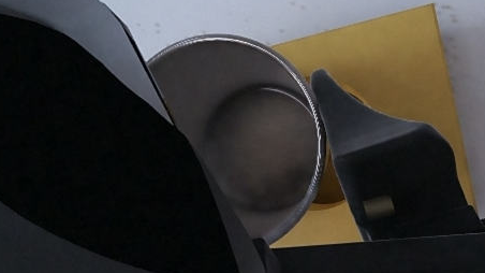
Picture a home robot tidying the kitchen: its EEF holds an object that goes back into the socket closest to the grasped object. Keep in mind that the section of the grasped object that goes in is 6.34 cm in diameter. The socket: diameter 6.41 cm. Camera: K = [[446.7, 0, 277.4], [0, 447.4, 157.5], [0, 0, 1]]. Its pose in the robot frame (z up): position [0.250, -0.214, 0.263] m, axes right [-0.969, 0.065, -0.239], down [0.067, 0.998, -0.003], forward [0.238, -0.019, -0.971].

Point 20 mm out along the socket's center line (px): (303, 141)
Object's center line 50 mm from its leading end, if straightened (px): (229, 144)

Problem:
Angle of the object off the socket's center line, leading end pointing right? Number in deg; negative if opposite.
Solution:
-3.9

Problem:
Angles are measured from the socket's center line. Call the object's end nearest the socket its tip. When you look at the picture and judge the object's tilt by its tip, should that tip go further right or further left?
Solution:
The tip should go further right.

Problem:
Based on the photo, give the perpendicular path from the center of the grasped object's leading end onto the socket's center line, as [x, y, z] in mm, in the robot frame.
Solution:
[-22.4, -0.5, 0.0]
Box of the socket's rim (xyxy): [247, 76, 380, 210]
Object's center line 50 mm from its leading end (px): (238, 147)

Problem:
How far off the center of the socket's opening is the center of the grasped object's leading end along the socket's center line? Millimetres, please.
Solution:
Can't tell exactly from nearly end-on: roughly 0 to 17 mm. A look from the side would help.

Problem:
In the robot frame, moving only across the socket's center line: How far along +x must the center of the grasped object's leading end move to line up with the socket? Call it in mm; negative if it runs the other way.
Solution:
-22.4
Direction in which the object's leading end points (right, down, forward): [0.17, -0.02, 0.98]

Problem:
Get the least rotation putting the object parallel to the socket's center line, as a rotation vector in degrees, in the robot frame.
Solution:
[1, 4, 0]
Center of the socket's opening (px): (311, 143)
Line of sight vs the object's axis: 11.6°

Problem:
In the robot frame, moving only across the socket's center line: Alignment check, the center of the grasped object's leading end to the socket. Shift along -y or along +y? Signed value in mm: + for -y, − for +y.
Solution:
0.5
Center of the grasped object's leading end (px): (265, 147)

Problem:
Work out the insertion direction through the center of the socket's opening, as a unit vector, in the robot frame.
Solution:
[0.00, 0.00, -1.00]

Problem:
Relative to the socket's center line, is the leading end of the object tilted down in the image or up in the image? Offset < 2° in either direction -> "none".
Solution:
none
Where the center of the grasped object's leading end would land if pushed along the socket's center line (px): (266, 147)

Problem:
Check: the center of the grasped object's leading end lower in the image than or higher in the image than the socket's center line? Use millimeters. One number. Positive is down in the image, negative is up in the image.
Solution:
2.0
